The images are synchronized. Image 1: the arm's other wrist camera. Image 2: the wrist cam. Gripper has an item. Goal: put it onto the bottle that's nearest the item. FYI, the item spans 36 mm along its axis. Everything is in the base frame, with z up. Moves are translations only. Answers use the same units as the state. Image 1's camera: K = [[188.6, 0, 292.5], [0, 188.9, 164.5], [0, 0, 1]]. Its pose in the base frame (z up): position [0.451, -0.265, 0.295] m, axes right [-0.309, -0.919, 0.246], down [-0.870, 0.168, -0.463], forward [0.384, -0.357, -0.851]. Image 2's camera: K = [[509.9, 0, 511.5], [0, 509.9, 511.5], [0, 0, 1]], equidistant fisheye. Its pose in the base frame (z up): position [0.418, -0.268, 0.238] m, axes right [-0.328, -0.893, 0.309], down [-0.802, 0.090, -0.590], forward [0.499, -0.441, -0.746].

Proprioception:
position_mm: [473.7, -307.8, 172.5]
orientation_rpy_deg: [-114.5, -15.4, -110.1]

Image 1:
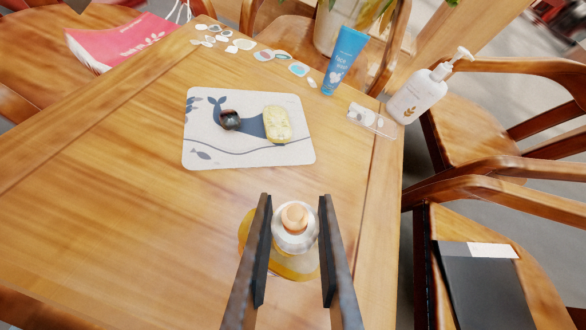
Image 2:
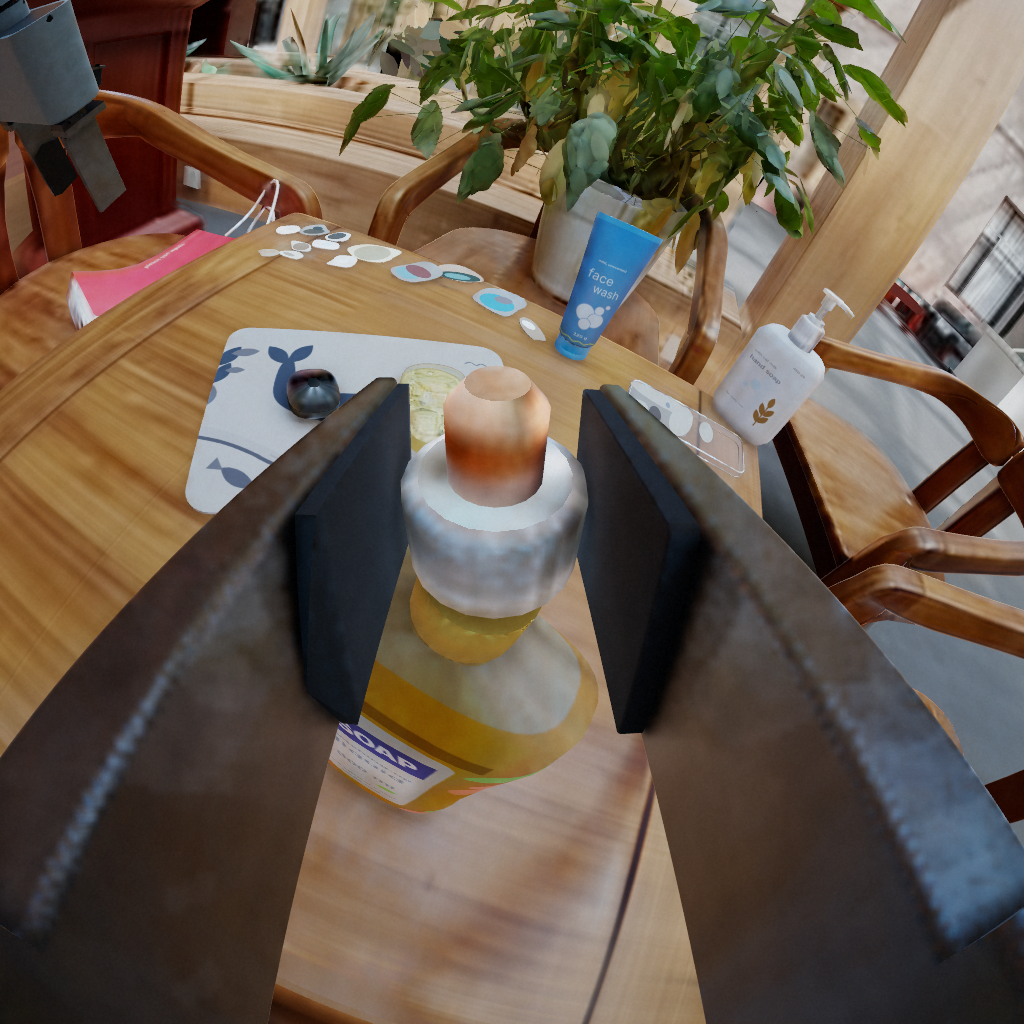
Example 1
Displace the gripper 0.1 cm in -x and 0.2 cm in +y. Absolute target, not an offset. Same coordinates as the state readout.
[472.7, -305.8, 172.5]
